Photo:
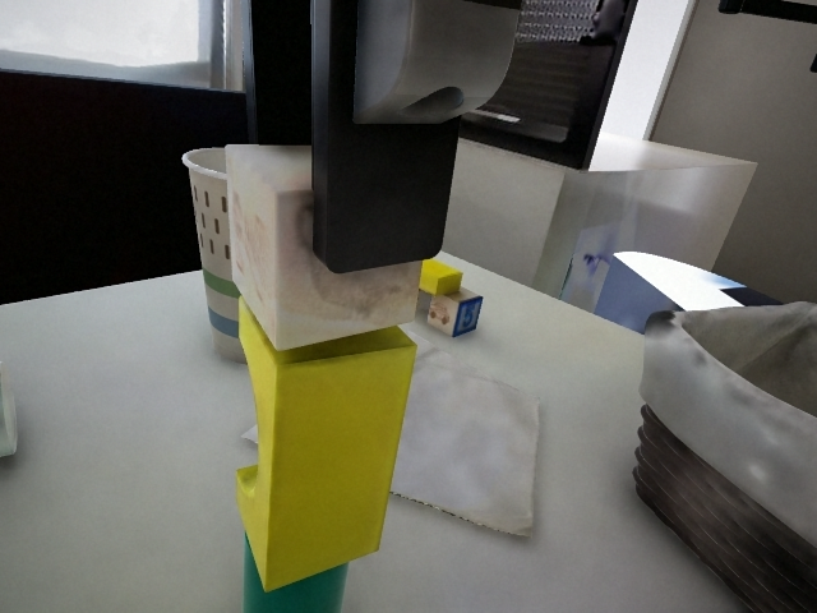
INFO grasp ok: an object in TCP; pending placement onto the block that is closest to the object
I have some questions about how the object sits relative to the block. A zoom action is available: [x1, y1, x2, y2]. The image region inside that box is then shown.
[110, 200, 470, 560]
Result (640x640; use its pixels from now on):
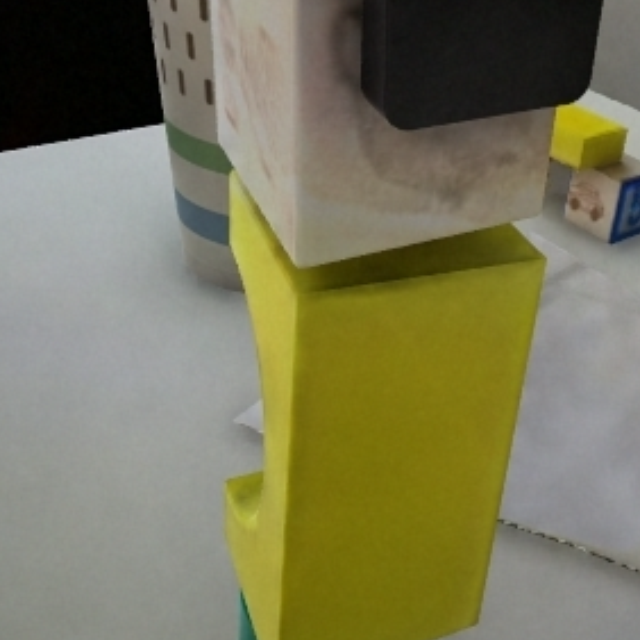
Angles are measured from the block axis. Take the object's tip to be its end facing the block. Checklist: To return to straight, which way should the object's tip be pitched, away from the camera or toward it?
The tip should be pitched 5° toward the camera.
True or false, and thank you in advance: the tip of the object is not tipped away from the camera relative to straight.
False
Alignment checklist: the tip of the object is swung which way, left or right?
right
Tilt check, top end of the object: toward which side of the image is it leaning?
Left
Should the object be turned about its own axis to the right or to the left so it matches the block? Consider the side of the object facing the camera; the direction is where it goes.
Left
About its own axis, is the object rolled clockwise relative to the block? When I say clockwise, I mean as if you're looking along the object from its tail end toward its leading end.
No
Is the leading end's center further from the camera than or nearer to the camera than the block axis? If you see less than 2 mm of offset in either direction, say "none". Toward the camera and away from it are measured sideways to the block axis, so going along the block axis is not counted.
none
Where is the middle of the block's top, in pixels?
(383, 212)
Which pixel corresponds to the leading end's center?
(375, 179)
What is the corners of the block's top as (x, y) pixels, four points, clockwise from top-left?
(227, 169), (444, 154), (551, 258), (296, 295)
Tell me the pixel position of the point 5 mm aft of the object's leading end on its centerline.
(377, 141)
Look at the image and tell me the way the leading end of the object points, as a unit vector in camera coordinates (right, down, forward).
[-0.12, 0.86, 0.49]
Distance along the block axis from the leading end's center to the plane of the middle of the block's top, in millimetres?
4.6 mm
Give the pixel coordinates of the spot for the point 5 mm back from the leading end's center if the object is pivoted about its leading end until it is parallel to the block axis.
(379, 139)
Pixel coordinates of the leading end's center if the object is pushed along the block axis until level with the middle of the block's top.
(372, 214)
